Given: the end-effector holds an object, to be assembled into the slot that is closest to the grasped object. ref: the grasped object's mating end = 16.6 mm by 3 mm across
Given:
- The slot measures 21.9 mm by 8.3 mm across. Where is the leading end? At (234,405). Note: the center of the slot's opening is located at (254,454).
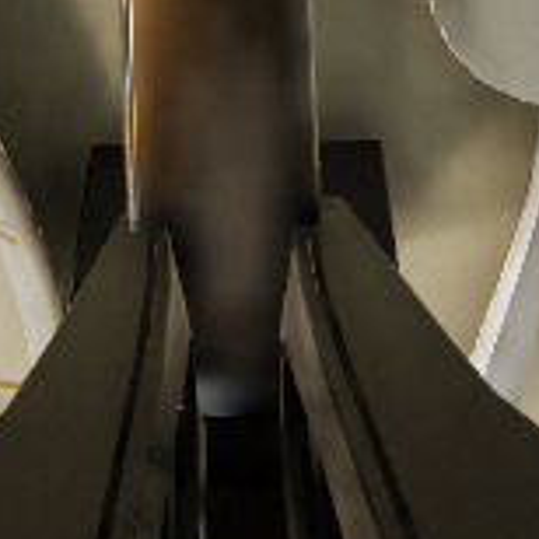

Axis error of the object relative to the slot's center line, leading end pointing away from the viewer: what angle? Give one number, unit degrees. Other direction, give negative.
-3

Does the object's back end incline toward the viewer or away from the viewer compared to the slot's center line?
away

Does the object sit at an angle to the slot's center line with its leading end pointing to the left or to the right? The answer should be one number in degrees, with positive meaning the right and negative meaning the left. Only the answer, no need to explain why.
0

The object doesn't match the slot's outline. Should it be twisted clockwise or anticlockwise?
clockwise

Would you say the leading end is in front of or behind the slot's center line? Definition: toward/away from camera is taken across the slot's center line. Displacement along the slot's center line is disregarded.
behind
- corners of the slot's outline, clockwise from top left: (143,420), (365,416), (371,485), (138,489)
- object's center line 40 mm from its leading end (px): (216,77)
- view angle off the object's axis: 37 degrees
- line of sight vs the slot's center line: 32 degrees
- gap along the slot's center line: 3.1 mm
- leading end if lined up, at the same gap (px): (253,437)
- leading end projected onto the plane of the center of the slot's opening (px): (234,423)
